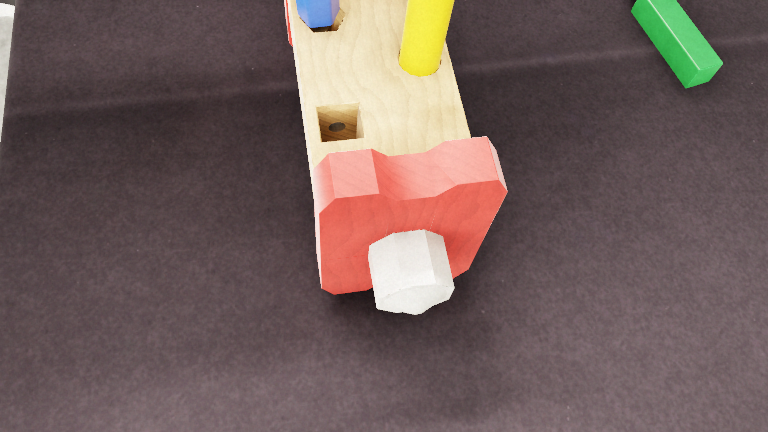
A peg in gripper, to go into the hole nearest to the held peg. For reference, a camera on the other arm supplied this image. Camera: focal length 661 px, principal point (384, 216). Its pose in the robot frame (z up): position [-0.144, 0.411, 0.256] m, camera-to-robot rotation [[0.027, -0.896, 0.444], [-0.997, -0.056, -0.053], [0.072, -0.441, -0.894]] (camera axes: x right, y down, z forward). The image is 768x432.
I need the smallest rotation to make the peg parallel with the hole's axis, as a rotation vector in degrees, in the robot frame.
[1, 11, 0]
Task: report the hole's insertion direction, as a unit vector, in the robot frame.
[0.00, 0.00, -1.00]
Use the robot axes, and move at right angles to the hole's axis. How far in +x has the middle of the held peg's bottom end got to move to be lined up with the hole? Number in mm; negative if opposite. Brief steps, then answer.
Move right ≈ 1.4 mm, along [0.08, -1.00, 0.00]
Move away from the camera ≈ -0.5 mm, along [1.00, 0.08, 0.00]
x: 1.4 × 0.08 + -0.5 × 1.0 = -0.4 mm
So: -0.4
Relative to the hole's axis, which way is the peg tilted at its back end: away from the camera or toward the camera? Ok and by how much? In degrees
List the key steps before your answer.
If it were straight, the peg would be seen about 43° from end-on
It's seen about 33° from end-on
Its back end leans 43 - 33 = 10° toward the camera, so its bottom points away from the camera
So: toward, 10°
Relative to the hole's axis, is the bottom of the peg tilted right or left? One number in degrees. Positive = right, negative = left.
2
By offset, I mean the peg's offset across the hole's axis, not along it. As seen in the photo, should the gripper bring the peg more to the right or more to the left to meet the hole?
It should bring it more to the right.
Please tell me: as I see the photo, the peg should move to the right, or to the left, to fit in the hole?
To the right
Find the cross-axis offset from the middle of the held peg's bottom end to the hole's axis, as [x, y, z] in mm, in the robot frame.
[-0.3, -1.5, 0.0]
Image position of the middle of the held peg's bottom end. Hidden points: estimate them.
(318, 11)
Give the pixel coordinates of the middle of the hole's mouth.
(322, 16)
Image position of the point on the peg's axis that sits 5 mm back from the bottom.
(317, 3)
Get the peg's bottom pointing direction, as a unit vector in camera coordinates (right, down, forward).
[-0.04, 0.26, 0.96]
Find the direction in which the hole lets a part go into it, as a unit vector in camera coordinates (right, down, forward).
[-0.07, 0.44, 0.89]
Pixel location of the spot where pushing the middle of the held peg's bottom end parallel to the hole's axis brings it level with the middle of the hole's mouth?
(318, 15)
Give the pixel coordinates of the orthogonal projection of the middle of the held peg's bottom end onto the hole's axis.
(322, 12)
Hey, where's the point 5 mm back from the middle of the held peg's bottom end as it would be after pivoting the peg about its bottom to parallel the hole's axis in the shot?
(318, 1)
